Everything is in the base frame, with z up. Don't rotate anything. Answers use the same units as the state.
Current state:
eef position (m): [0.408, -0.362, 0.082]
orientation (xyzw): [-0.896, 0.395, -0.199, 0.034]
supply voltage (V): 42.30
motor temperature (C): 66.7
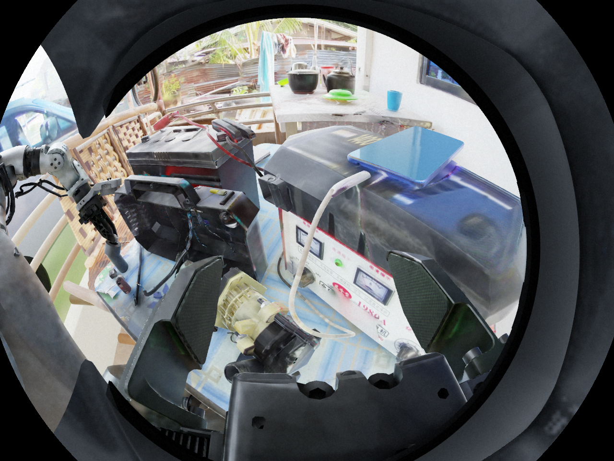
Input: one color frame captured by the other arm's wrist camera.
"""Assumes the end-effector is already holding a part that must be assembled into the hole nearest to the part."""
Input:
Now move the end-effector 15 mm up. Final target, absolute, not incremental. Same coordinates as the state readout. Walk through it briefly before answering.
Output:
Now at [0.408, -0.362, 0.082]
Move by [0.000, 0.000, 0.015]
x: 0.408 + 0.000 = 0.408
y: -0.362 + 0.000 = -0.362
z: 0.082 + 0.015 = 0.097
So: [0.408, -0.362, 0.097]
